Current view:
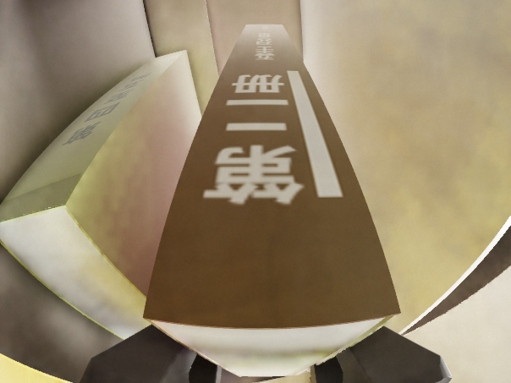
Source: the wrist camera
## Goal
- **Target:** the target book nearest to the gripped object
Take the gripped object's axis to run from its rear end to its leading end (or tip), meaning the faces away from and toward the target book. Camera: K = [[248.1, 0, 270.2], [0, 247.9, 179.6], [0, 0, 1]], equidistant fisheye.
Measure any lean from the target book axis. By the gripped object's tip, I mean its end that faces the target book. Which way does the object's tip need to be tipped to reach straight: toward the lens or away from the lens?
Toward the lens, by 5°.

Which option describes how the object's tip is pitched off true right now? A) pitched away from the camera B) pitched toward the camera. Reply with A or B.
A

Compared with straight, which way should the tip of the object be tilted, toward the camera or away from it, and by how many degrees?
Toward the camera, 5°

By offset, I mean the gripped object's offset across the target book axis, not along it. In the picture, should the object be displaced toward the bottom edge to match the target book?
No

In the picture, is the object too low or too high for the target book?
It's too low in the picture.

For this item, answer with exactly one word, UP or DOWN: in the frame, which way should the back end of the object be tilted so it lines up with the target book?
UP

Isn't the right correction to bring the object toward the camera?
No

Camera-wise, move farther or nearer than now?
Farther

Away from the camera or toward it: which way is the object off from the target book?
toward
